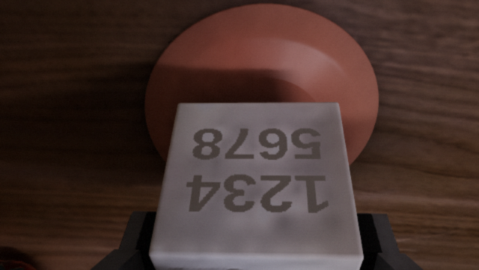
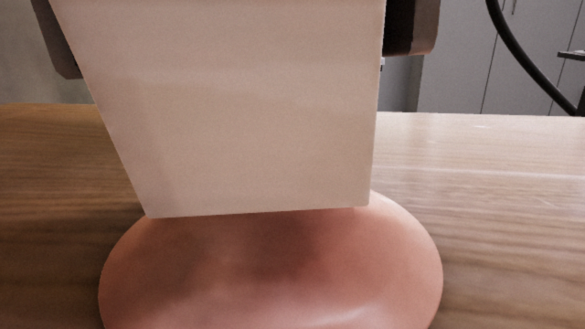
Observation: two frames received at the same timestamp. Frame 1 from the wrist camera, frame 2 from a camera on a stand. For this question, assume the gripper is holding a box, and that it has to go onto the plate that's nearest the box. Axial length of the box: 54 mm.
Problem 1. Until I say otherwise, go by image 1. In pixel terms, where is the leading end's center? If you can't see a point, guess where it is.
(258, 152)
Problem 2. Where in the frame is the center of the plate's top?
(262, 131)
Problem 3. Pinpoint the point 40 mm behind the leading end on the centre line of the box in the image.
(257, 253)
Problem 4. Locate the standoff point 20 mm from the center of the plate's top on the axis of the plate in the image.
(265, 163)
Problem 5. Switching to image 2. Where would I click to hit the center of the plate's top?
(273, 212)
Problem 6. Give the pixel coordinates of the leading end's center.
(263, 152)
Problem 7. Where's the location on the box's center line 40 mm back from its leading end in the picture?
(242, 5)
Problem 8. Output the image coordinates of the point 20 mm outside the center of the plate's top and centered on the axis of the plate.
(270, 151)
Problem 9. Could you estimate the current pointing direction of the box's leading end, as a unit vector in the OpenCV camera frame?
[0.07, 0.81, 0.58]
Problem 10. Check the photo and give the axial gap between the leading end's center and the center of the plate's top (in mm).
18.3 mm
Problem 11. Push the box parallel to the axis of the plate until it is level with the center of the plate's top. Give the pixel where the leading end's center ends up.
(266, 205)
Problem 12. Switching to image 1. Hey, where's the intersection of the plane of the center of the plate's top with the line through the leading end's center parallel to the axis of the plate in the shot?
(256, 124)
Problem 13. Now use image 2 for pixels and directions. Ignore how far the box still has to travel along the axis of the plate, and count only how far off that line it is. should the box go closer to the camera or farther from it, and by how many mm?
closer to the camera, 4.2 mm
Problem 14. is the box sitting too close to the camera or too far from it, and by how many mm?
too far from the camera, 4.2 mm
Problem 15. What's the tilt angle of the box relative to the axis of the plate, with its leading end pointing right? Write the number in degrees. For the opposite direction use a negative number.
+4
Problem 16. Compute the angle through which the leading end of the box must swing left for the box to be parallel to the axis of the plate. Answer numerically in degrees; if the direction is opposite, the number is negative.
+4
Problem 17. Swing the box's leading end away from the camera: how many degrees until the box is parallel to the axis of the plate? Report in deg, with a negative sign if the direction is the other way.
-12
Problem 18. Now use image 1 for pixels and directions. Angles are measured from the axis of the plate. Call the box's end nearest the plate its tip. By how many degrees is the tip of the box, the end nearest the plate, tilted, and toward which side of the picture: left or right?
4° to the right
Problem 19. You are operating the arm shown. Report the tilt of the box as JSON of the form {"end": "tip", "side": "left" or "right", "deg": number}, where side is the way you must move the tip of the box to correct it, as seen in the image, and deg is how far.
{"end": "tip", "side": "left", "deg": 4}
